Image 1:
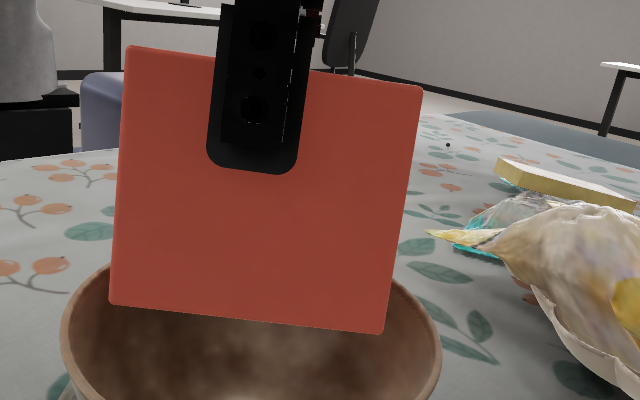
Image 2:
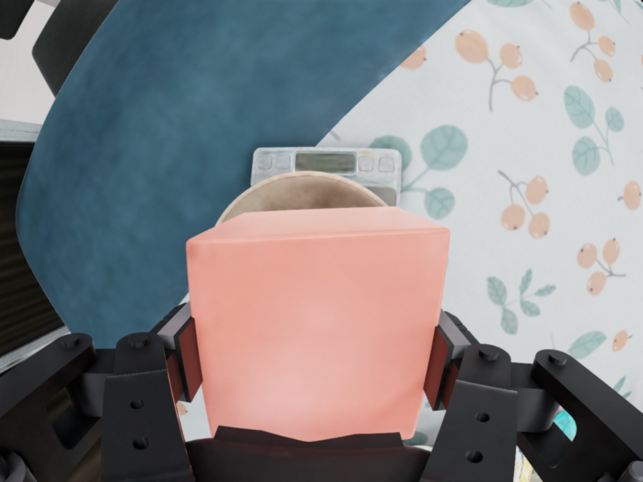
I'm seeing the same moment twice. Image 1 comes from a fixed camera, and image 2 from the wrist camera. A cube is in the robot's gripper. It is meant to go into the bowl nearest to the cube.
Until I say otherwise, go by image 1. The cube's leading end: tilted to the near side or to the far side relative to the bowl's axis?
near side
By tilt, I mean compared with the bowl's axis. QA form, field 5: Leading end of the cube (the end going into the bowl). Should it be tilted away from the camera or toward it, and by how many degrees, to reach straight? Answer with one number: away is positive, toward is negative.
10°
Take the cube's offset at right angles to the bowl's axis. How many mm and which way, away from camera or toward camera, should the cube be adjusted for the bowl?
8.3 mm toward the camera.
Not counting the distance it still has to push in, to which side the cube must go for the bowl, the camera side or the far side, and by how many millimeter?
To the camera side, 8.3 mm.
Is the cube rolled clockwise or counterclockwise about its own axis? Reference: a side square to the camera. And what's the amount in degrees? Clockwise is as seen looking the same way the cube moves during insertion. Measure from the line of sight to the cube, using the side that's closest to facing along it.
3° clockwise
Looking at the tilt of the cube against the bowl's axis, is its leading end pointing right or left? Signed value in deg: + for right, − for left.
-1
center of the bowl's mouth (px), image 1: (259, 311)
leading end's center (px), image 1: (250, 276)
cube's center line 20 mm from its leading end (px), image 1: (257, 218)
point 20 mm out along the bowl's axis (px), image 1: (266, 256)
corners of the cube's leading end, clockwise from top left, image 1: (87, 303), (159, 234), (355, 258), (381, 337)
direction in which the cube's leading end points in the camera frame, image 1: [-0.14, 0.97, 0.18]
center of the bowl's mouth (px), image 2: (304, 288)
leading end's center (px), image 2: (317, 286)
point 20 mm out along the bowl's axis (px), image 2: (294, 302)
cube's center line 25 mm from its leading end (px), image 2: (316, 306)
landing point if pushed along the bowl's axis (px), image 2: (319, 281)
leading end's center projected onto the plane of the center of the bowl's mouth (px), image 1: (248, 296)
